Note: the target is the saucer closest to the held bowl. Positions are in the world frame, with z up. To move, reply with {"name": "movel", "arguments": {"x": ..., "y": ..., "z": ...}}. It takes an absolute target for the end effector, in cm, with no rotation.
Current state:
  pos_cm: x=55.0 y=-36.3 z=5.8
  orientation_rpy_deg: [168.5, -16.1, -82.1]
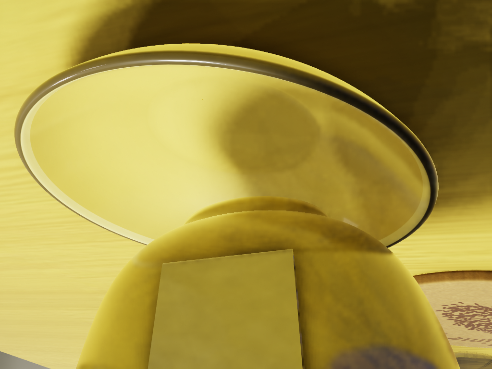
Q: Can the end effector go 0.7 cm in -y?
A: {"name": "movel", "arguments": {"x": 55.0, "y": -37.0, "z": 5.8}}
